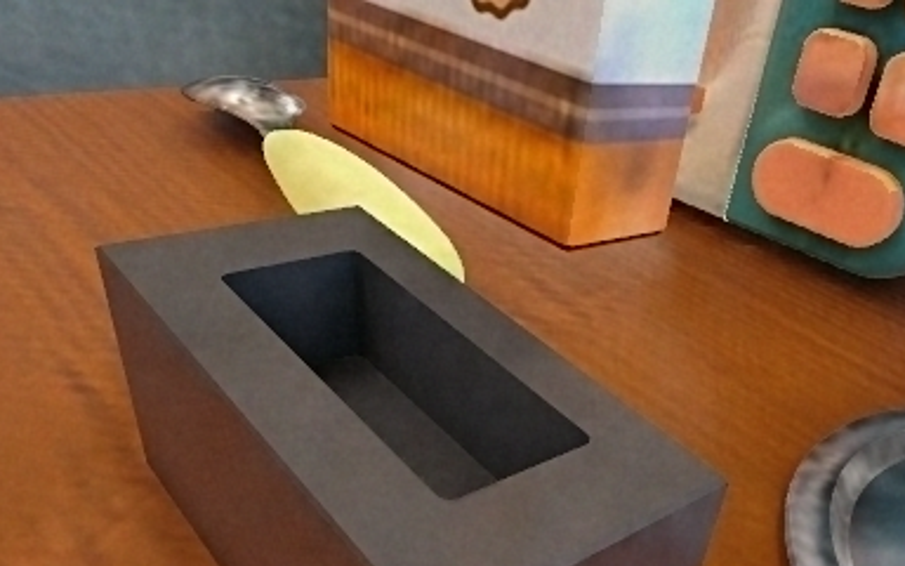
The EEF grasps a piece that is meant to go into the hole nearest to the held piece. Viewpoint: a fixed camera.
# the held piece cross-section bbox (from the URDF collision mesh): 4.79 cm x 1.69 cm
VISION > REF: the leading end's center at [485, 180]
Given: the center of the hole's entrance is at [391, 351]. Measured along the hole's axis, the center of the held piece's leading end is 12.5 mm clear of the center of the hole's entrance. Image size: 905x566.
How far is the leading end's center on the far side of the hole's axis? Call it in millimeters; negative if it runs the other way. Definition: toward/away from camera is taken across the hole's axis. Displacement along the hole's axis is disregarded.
22.2
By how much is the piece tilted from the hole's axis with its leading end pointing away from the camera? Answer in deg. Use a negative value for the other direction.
-4
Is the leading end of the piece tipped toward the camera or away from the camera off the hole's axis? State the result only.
Toward
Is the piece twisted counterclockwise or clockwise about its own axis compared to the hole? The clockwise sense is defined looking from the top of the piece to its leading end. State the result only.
Counterclockwise
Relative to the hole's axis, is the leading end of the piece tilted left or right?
Left
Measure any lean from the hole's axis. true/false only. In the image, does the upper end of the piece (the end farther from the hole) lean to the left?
false
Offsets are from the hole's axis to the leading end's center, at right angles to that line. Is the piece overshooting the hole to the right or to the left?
right
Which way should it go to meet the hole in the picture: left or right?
Left
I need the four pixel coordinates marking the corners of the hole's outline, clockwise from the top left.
[217, 275], [355, 249], [595, 440], [445, 503]
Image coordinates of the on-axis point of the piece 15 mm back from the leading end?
[497, 51]
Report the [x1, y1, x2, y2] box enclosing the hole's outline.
[217, 249, 595, 503]
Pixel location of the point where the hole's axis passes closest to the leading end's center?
[391, 248]
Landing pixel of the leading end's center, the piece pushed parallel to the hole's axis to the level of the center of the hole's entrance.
[479, 270]
